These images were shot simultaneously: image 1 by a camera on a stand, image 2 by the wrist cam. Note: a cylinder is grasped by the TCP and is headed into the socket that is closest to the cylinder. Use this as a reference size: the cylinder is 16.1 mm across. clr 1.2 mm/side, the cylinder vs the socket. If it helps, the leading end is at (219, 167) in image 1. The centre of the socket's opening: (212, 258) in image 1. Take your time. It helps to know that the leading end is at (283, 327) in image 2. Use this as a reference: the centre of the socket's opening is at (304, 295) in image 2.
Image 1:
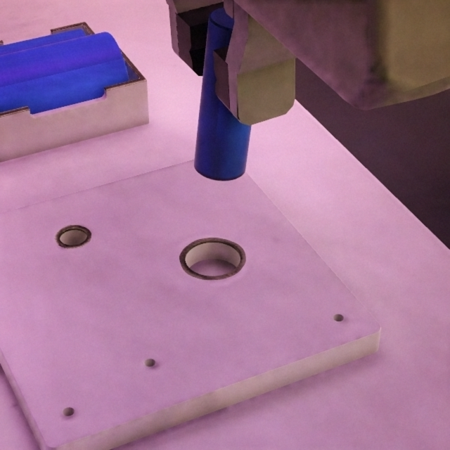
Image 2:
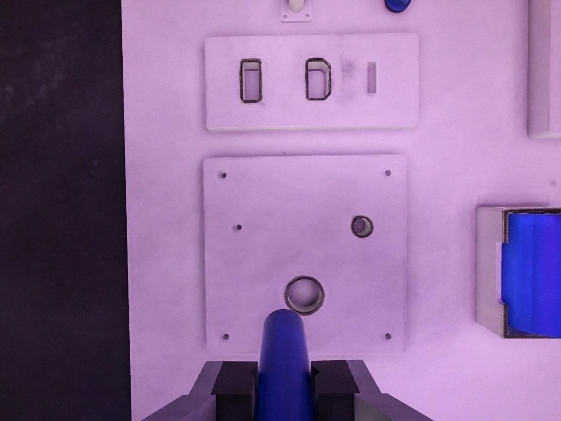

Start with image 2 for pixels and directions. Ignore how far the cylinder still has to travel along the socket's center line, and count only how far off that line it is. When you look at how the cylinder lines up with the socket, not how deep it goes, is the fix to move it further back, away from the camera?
Yes

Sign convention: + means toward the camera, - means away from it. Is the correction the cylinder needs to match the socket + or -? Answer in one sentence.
The correction is -.

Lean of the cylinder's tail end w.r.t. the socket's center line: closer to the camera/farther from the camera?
farther
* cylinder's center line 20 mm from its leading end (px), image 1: (226, 110)
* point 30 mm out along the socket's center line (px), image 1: (211, 185)
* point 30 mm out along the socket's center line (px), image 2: (309, 318)
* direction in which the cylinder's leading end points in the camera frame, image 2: [0.01, -0.15, 0.99]
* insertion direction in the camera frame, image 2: [0.02, -0.02, 1.00]
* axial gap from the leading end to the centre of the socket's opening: 44.8 mm
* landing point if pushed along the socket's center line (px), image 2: (284, 291)
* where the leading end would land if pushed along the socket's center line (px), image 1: (220, 279)

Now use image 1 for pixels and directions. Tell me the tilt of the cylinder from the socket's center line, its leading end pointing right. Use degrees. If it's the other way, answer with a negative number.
-6.1

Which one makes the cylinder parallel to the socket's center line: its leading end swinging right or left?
right
